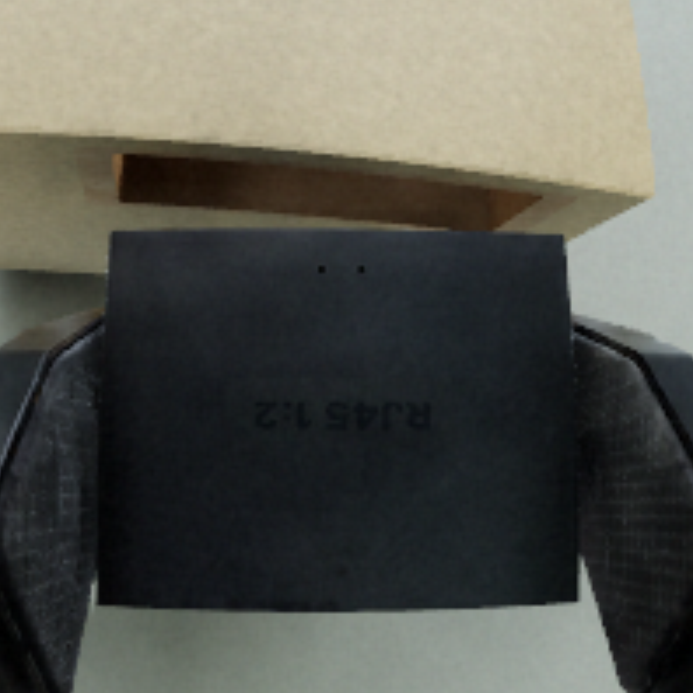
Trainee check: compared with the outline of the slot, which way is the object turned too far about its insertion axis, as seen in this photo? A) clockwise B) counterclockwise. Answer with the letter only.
B

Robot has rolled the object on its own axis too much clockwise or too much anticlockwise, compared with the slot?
anticlockwise

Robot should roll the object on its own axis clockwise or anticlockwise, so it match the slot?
clockwise

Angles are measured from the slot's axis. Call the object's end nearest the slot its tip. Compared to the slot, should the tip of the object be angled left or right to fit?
Right.

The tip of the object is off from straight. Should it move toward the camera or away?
toward

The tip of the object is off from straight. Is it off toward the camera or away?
away

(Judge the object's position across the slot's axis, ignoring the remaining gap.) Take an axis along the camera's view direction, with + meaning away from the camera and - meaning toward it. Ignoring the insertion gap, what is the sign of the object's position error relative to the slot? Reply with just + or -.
-

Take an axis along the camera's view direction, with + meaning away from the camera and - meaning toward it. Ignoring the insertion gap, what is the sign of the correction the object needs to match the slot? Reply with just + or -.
+

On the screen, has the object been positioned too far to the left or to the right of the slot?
It has been positioned too far to the right.

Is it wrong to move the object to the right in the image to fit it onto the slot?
Yes
